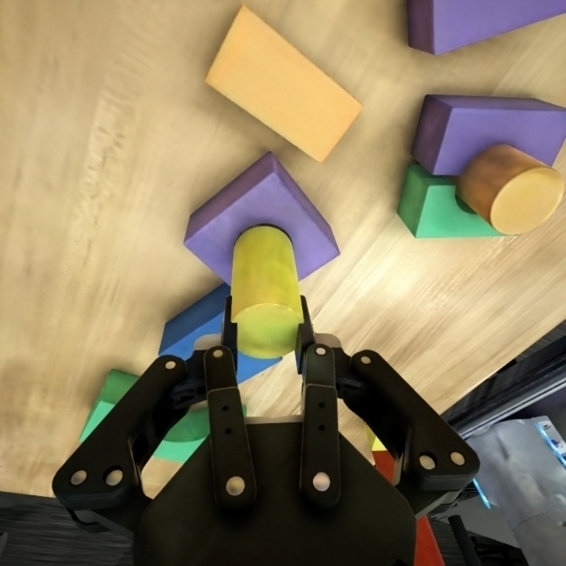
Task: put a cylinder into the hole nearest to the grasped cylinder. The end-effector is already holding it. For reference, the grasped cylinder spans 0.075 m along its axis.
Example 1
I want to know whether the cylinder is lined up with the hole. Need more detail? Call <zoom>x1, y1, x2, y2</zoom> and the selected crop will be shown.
<zoom>170, 210, 340, 380</zoom>
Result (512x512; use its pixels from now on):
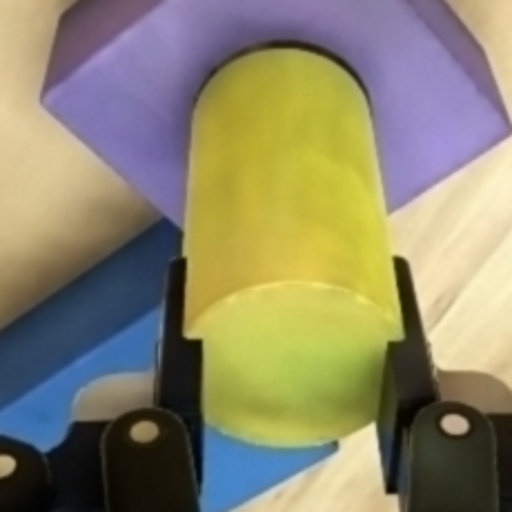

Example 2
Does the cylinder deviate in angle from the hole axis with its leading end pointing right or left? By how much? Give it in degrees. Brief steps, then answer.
Leading end at (281, 124)
50 mm back along its center line: (288, 274)
If it were straight, that would be at (292, 273)
The difference has a component of 3.9 px left
At about 5.55 px/mm, that's 3.9 / 5.55 = 0.7 mm
Its rear end leans asin(0.7 / 50) = 1° that way, so its leading end points right
Answer: 1 degree right

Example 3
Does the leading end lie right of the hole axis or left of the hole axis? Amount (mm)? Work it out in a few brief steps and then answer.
Leading end at (281, 124), hole at (282, 119)
Gap along the axis ≈ 5.0 mm
Pushed straight in, it lands at (280, 112)
Its miss has a component of 1.2 px left
Scale that way ≈ 4.54 px/mm
Offset = 1.2 / 4.54 = 0.3 mm
Answer: 0.3 mm left
